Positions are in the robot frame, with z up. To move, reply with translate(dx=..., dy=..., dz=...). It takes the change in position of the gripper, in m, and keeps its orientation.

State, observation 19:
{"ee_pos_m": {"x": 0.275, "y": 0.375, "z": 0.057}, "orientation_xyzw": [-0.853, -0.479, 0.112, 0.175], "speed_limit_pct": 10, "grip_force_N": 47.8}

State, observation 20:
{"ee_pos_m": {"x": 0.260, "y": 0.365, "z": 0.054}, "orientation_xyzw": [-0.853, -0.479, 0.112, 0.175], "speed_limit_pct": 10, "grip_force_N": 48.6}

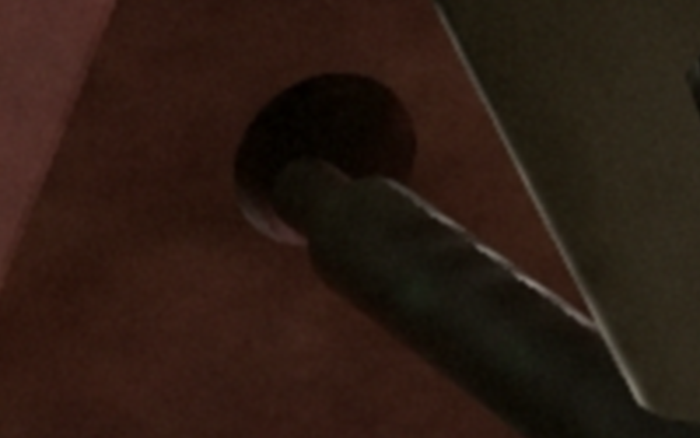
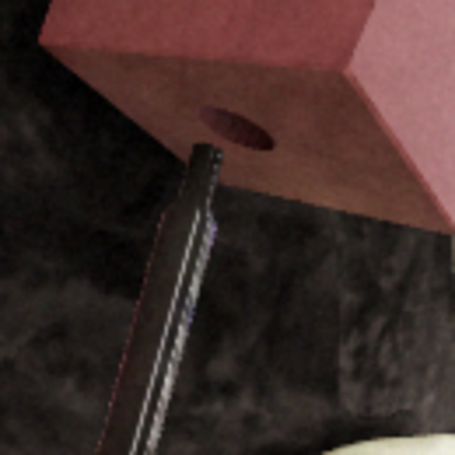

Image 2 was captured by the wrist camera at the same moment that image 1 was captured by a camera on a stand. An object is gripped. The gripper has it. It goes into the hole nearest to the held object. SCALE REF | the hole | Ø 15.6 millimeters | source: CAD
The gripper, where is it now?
{"x": 0.260, "y": 0.365, "z": 0.054}

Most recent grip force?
48.6 N

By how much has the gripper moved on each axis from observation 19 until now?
{"x": -0.015, "y": -0.010, "z": -0.003}
